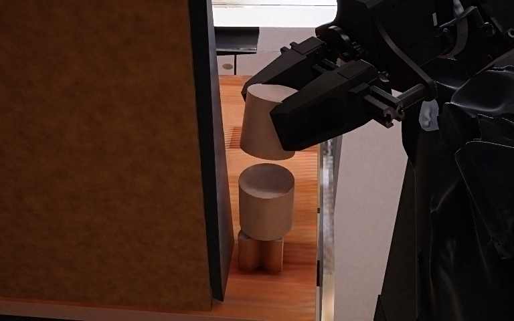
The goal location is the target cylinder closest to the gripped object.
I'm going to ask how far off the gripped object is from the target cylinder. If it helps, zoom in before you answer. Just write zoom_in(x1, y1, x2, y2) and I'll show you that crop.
zoom_in(140, 70, 330, 260)
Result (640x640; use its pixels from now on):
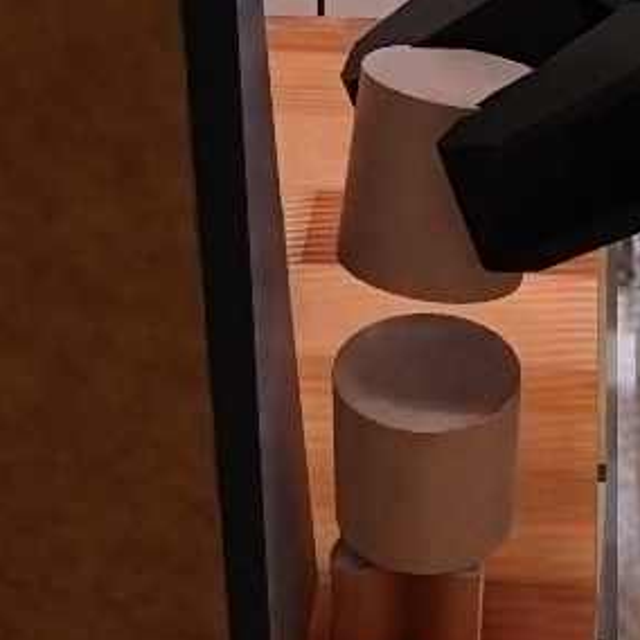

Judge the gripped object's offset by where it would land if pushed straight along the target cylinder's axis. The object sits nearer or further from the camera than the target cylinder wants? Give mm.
Further, 5.6 mm.

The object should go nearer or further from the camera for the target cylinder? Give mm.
Nearer, 5.6 mm.

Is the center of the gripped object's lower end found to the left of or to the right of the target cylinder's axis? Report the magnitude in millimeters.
Right, 0.1 mm

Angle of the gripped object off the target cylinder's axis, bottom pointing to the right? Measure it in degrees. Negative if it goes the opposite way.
-8

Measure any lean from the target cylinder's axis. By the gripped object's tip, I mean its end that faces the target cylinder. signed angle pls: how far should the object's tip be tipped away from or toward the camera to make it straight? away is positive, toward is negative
+13°
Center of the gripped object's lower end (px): (429, 263)
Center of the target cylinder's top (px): (426, 369)
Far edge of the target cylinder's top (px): (427, 311)
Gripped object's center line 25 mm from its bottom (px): (454, 107)
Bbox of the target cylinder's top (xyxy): [332, 311, 522, 431]
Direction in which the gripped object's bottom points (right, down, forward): [-0.14, 0.90, 0.41]
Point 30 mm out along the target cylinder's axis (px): (429, 207)
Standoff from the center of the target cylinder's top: 16.0 mm
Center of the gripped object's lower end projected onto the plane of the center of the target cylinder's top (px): (427, 346)
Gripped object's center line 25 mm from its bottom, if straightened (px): (431, 122)
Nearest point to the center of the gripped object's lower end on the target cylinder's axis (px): (428, 285)
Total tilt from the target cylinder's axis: 15 degrees
